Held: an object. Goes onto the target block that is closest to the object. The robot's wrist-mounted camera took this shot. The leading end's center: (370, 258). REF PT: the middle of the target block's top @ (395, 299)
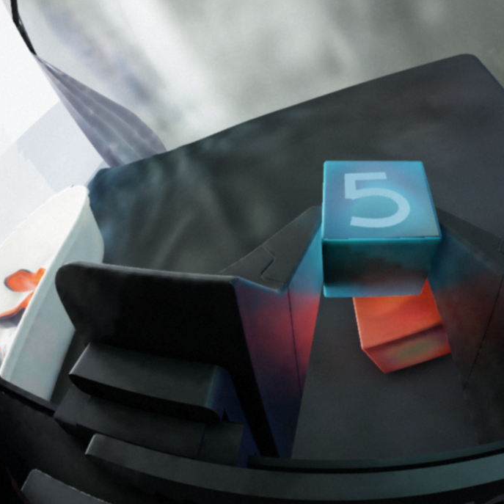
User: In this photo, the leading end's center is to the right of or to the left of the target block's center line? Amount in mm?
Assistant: 1.0 mm left
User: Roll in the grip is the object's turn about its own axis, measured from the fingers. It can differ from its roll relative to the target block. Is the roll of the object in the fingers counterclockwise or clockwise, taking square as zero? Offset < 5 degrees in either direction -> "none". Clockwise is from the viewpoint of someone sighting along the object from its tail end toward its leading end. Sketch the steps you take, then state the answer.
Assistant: Across its leading end, its midline runs from (325, 258) to (414, 257)
Square in the fingers, that would run from (325, 258) to (414, 256)
So it's rolled about 0°
=> none
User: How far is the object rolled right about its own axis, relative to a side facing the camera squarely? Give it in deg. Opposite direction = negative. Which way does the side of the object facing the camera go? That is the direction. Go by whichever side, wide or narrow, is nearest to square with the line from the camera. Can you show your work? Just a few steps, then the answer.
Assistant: Across its leading end, its midline runs from (325, 258) to (414, 257)
Square to the camera, that would run from (325, 252) to (414, 263)
So it's rolled about 10° right
=> 10
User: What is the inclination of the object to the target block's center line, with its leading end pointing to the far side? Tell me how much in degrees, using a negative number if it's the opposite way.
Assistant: 10
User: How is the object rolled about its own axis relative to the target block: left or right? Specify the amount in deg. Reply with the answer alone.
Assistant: 7 degrees left
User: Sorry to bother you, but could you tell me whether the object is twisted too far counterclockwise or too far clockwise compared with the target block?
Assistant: Clockwise
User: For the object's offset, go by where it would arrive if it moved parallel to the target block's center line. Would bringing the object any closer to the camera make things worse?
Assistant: No
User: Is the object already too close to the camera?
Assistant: No
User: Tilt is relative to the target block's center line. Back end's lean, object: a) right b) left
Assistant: a
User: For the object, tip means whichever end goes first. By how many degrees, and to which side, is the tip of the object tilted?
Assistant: 19° to the left
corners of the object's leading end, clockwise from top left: (325, 224), (408, 223), (420, 295), (324, 298)
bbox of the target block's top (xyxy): [348, 253, 449, 349]
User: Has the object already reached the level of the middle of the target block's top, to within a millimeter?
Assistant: no
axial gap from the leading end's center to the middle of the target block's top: 16.3 mm
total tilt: 21 degrees
